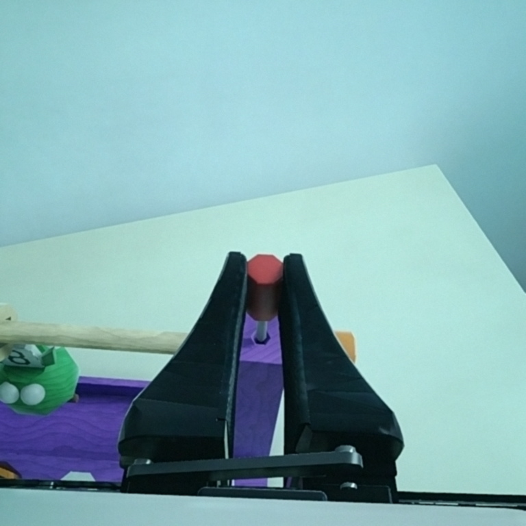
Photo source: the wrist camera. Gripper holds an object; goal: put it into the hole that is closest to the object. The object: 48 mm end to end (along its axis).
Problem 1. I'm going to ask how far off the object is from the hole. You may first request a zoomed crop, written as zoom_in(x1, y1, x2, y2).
zoom_in(210, 260, 310, 360)
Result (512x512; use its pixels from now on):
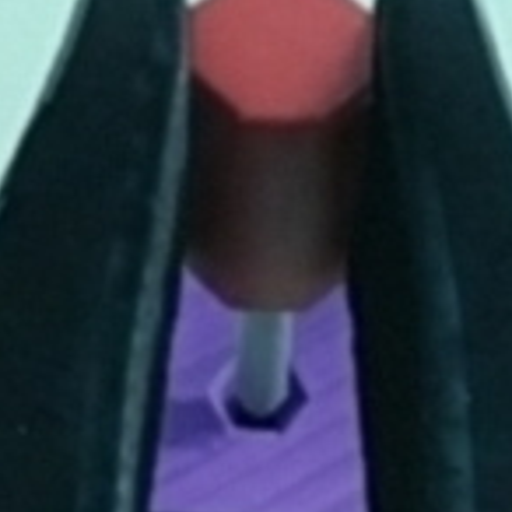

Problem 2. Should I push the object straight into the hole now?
Not yet. Swing the object's rear end 3° closer to the camera, pivoting on its leading end. Move the object 1.8 mm farther from the camera. Then slide it straight in.
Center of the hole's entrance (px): [257, 394]
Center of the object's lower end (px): [259, 405]
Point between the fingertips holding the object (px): [278, 65]
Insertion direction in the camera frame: [-0.04, 0.57, 0.82]
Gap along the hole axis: 1.7 mm
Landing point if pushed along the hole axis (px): [259, 414]
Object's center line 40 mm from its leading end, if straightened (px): [280, 141]
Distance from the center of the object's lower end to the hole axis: 1.8 mm
